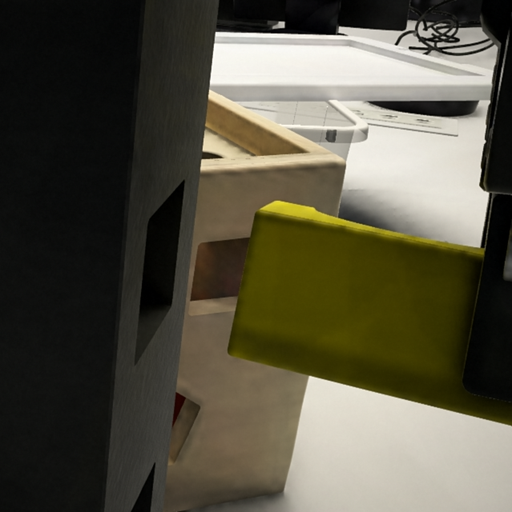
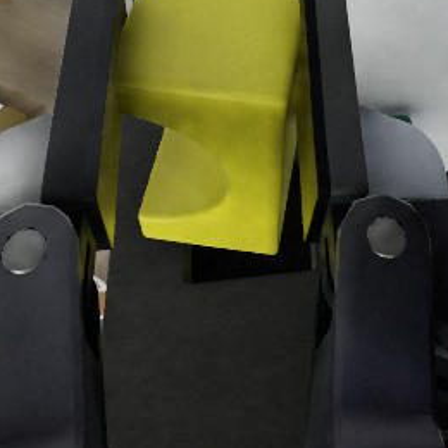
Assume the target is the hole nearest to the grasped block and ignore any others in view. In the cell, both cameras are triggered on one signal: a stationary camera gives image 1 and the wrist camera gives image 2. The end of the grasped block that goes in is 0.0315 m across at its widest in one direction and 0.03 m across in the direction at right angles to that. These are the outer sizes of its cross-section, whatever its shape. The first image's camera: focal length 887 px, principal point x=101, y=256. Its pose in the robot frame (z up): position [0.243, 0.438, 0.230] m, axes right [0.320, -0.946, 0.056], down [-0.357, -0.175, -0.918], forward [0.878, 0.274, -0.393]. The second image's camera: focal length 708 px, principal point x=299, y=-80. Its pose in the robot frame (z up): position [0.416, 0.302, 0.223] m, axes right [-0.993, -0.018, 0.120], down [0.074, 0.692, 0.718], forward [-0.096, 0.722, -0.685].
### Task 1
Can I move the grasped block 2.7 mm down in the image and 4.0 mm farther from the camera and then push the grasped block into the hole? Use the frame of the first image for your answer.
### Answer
No. That move goes the wrong way. Roll the grasped block 13.1° counterclockwise, as seen from its back end. Move the grasped block 2.7 mm down in the image and 4.0 mm closer to the camera. Then slide it straight in.
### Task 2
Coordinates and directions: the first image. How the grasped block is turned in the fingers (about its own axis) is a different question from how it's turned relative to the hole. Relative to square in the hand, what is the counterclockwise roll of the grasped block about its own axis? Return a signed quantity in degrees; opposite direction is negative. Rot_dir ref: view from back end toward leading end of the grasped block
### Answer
-12.8
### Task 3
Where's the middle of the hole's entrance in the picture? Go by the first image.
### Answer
x=160, y=269
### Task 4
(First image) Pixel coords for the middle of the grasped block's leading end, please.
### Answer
x=250, y=273
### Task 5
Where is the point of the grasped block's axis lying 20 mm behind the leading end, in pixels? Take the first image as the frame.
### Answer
x=343, y=293
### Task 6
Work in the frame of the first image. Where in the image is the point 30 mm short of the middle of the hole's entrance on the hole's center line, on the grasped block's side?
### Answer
x=297, y=294
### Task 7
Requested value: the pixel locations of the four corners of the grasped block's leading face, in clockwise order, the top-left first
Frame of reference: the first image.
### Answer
x=254, y=206, x=273, y=199, x=247, y=329, x=225, y=355
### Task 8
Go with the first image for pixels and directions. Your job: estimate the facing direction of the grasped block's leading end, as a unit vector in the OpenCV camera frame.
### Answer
[-0.94, -0.21, 0.28]
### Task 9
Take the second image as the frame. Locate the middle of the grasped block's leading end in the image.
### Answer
x=225, y=179
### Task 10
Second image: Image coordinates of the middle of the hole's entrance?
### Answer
x=249, y=206
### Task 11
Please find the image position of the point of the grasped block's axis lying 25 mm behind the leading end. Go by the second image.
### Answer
x=220, y=122
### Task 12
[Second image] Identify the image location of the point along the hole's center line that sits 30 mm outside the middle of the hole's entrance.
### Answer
x=244, y=151
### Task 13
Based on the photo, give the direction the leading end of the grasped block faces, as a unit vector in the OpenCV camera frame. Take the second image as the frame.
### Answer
[-0.03, 0.71, 0.70]
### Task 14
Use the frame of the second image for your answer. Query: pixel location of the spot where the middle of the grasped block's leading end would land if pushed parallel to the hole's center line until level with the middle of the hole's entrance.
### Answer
x=230, y=212
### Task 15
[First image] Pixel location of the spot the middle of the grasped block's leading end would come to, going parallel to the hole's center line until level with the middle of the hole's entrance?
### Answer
x=166, y=257
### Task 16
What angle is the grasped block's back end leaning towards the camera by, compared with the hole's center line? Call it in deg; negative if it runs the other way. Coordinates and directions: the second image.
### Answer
-1.5
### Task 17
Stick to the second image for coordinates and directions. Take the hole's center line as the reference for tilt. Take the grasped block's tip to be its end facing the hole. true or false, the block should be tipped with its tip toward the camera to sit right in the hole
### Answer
false
